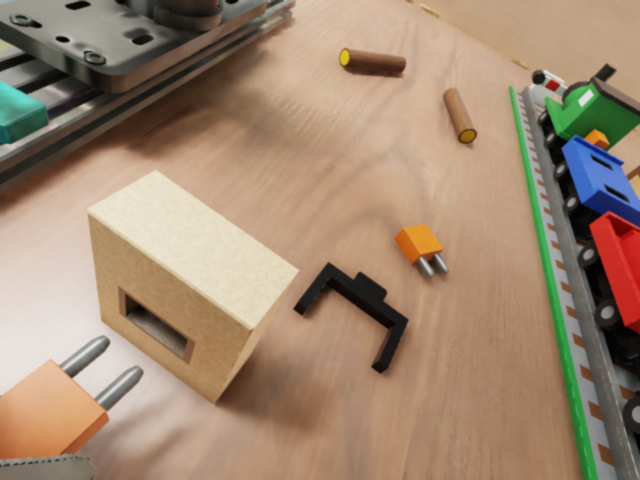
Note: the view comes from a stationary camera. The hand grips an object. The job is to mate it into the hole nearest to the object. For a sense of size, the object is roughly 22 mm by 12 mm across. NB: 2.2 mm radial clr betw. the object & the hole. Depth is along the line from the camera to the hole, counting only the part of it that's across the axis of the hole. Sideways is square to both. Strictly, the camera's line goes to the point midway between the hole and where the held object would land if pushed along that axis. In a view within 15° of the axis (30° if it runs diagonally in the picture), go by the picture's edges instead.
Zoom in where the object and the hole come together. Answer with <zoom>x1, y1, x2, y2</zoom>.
<zoom>0, 210, 270, 480</zoom>
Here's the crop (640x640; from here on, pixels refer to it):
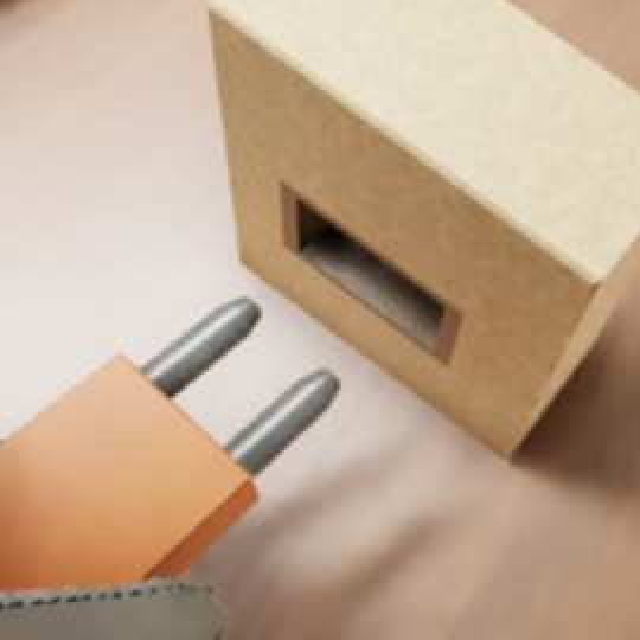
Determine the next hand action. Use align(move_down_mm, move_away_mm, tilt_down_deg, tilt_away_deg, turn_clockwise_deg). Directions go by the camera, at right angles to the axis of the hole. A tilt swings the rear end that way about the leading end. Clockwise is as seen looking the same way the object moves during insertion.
align(0.8, 5.5, 3, -5, -1)
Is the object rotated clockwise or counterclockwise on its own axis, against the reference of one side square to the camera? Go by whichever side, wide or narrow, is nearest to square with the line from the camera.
counterclockwise
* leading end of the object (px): (293, 340)
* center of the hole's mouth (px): (367, 277)
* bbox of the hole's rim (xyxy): [296, 197, 445, 351]
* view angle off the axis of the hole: 70.4°
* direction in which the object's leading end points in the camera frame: [0.53, -0.55, 0.65]
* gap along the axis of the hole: 14 mm
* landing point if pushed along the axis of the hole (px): (374, 264)
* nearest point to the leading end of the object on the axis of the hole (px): (289, 352)
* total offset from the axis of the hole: 6 mm
